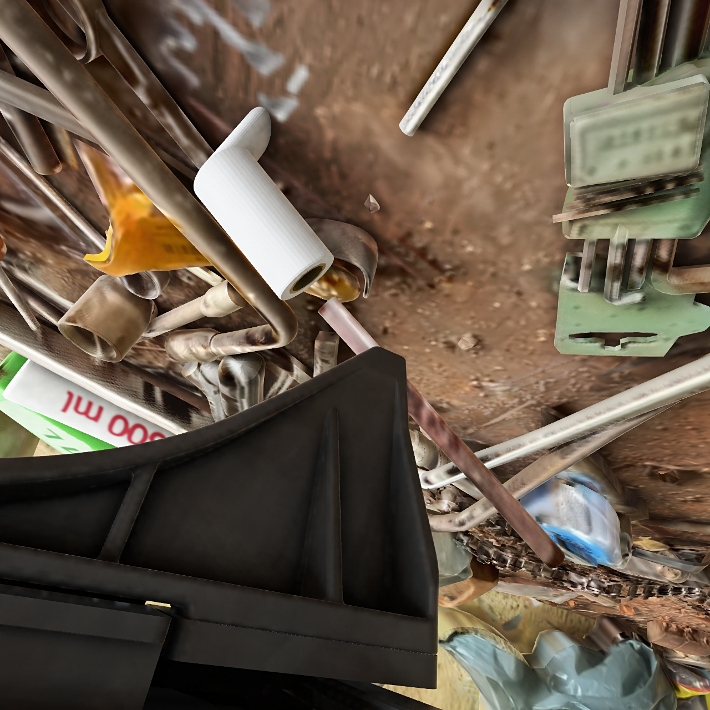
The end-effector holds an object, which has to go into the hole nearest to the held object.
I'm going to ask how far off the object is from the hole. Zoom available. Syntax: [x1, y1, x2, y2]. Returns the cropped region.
[260, 250, 380, 370]
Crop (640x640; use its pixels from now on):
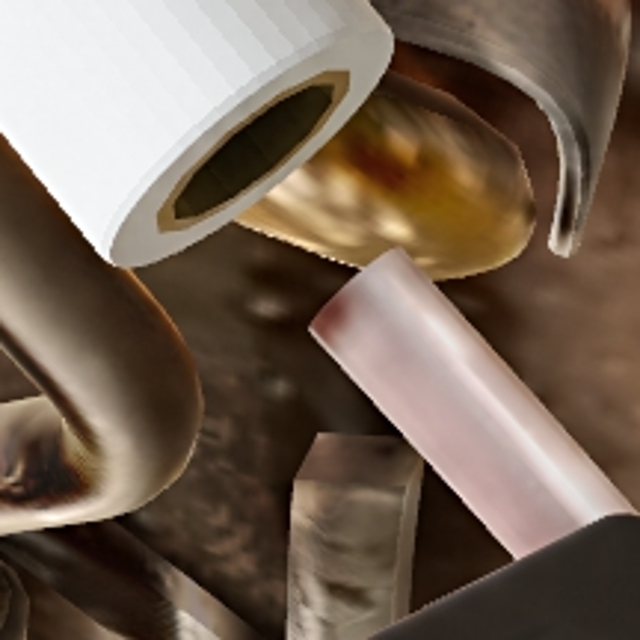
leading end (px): (354, 288)
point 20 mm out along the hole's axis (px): (453, 400)
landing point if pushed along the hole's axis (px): (255, 166)
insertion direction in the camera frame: [-0.63, -0.78, 0.03]
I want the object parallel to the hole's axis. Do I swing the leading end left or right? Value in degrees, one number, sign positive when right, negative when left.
3
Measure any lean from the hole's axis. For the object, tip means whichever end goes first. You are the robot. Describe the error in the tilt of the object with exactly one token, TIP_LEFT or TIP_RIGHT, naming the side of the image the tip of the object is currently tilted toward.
TIP_LEFT
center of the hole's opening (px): (253, 152)
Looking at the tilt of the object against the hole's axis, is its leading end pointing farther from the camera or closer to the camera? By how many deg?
closer, 2 degrees
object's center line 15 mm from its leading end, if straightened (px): (501, 471)
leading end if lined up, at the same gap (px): (354, 277)
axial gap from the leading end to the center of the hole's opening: 10.1 mm
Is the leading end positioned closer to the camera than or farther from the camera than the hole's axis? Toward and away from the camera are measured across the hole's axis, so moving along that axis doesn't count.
farther
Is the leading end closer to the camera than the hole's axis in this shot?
no
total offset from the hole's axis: 3.1 mm
